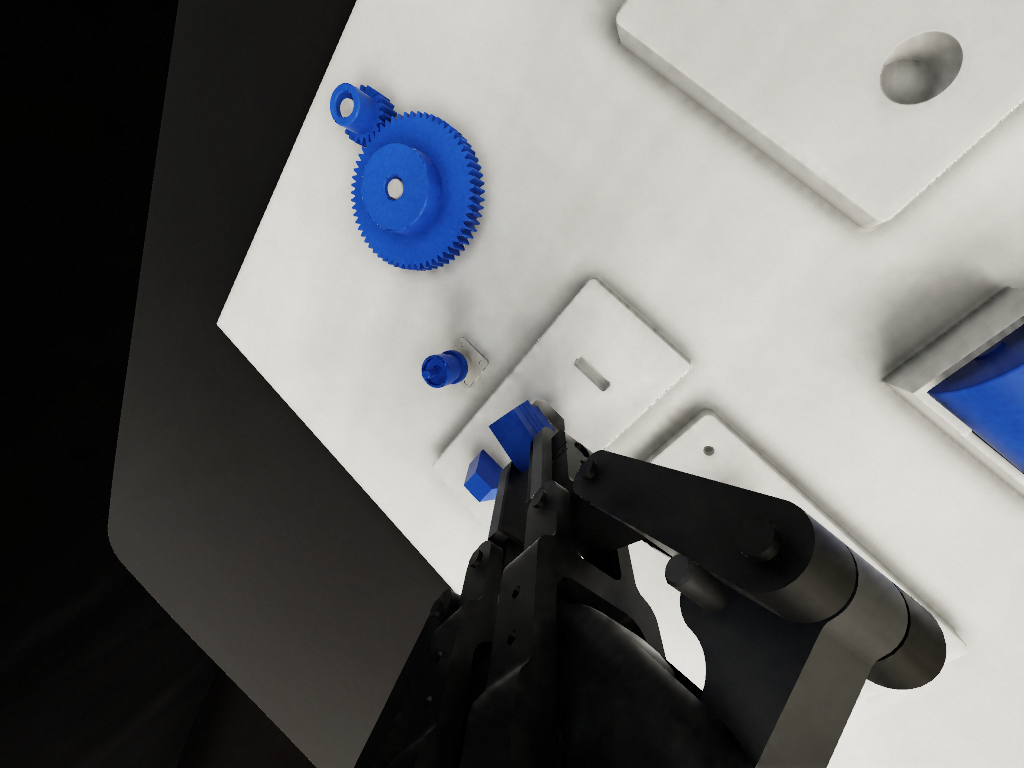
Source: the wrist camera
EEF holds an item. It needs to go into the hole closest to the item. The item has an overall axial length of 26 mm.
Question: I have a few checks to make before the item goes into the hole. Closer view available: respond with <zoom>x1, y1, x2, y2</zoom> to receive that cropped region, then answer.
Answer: <zoom>490, 380, 590, 480</zoom>
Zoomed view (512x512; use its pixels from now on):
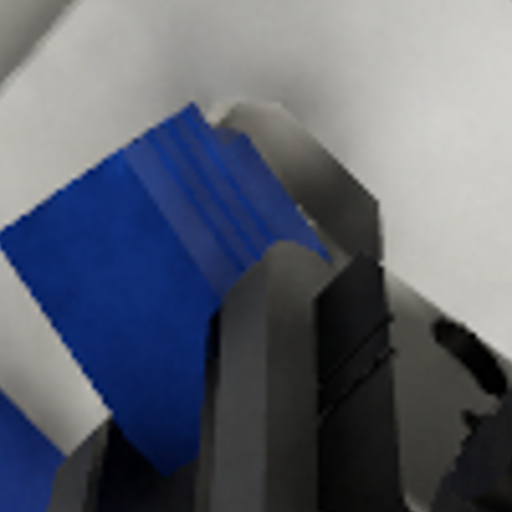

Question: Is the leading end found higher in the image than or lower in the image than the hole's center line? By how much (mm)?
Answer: 1.8 mm lower

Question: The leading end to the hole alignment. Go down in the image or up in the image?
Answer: Up

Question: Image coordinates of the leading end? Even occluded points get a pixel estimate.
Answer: (250, 221)

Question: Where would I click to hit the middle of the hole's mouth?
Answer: (289, 194)

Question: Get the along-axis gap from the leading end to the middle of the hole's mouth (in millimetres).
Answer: 2.9

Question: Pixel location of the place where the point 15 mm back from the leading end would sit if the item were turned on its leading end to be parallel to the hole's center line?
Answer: (187, 275)

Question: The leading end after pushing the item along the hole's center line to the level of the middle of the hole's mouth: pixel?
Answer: (261, 212)

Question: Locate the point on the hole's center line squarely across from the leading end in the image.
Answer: (278, 203)
